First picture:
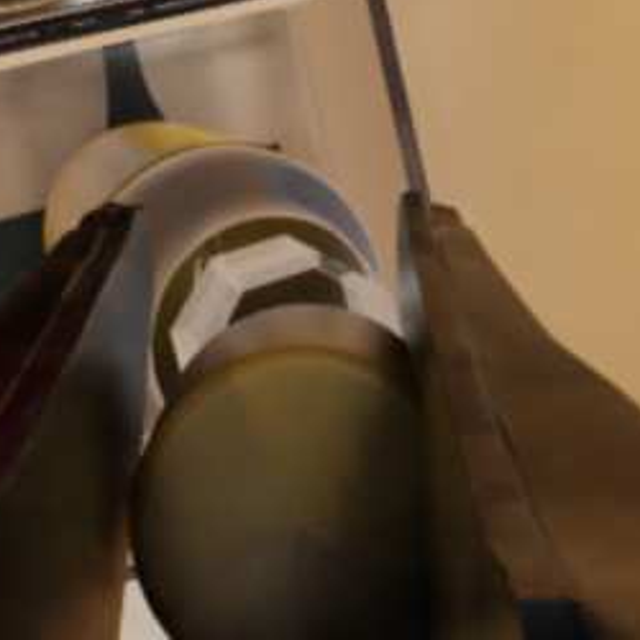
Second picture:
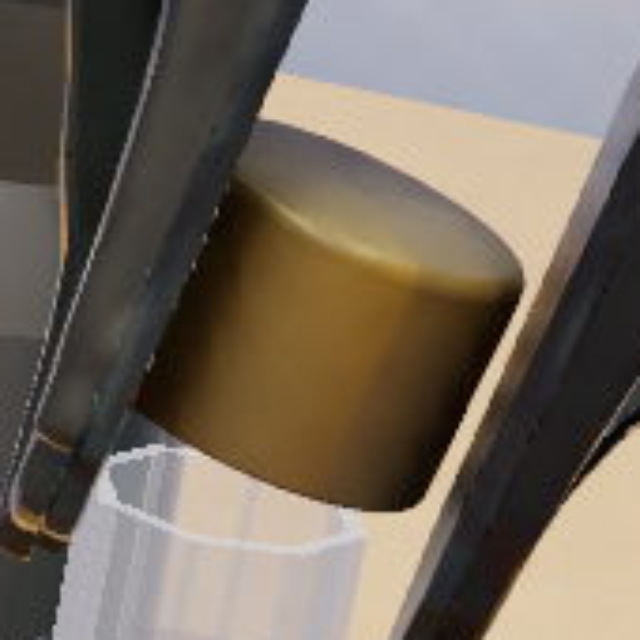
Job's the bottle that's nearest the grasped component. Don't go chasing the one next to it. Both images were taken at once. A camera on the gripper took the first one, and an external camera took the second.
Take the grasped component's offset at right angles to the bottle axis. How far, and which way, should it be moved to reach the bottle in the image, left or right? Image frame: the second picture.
1.0 mm left
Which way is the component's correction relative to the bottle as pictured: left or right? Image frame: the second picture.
Left
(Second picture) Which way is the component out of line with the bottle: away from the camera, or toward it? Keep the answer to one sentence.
It is out of line away from the camera.
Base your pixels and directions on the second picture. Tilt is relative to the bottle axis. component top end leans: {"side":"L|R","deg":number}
{"side":"R","deg":13}
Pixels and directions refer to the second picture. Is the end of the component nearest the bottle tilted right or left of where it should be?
left
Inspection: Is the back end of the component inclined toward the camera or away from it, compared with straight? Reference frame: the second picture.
The back end is inclined 2° away from the camera.
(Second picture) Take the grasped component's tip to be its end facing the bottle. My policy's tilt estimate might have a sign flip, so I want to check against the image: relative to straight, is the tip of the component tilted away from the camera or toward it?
The tip is tilted toward the camera.
